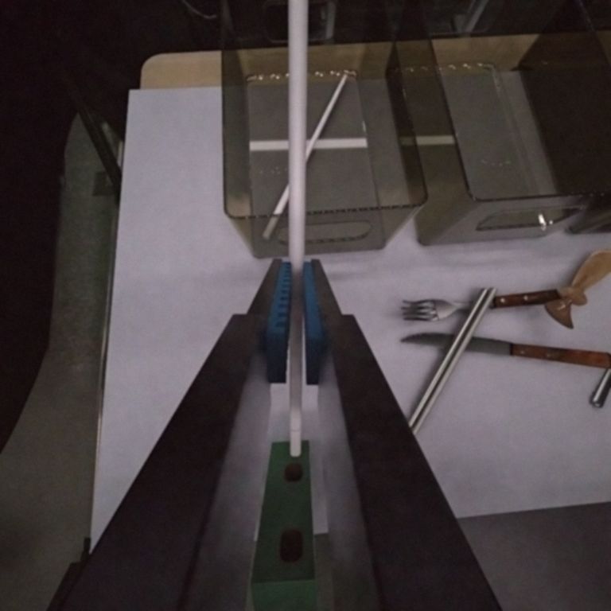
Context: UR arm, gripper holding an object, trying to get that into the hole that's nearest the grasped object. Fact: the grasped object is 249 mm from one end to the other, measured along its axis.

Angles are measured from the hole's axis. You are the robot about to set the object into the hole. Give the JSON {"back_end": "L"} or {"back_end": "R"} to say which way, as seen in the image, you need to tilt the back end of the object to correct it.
{"back_end": "L"}
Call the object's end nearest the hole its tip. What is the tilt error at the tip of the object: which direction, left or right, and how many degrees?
Left, 3°
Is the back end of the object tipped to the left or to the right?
right
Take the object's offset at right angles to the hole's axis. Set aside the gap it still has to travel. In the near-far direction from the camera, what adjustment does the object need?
Move it nearer the camera.
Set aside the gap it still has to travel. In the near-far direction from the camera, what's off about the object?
It's too far from the camera.
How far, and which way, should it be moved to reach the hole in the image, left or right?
2.3 mm left
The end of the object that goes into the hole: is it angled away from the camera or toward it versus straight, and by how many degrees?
Away from the camera, 11°
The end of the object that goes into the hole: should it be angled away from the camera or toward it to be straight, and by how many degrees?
Toward the camera, 11°
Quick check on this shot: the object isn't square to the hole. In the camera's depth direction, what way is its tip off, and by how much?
Away from the camera, 11°
